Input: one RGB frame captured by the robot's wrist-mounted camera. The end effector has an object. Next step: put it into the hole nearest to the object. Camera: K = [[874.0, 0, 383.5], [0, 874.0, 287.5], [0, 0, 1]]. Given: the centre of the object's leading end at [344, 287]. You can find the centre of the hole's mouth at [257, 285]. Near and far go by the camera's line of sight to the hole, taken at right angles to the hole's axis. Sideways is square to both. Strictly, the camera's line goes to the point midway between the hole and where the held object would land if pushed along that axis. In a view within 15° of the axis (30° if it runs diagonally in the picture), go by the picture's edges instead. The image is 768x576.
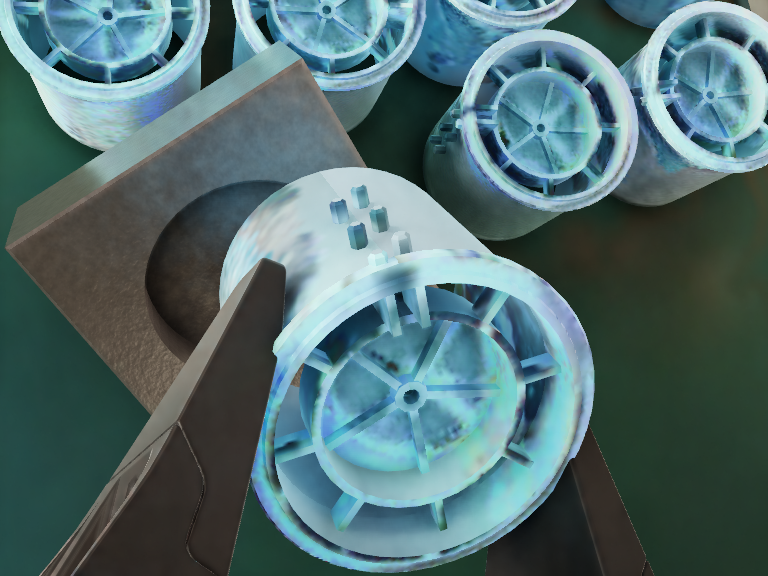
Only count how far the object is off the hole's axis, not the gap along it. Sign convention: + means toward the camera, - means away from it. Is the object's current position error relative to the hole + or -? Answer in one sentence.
The error is +.
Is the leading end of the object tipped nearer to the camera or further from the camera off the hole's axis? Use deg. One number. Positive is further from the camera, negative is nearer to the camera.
0
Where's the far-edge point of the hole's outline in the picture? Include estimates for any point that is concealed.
[301, 370]
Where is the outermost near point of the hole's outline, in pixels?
[208, 191]
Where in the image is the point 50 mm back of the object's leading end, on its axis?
[421, 412]
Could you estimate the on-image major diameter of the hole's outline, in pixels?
220 px
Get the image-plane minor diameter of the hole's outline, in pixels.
200 px
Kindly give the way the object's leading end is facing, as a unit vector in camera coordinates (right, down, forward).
[-0.28, -0.39, 0.88]
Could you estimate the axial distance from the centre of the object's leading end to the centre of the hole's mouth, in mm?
37.7 mm
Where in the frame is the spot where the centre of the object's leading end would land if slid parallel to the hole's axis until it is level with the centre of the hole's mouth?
[308, 228]
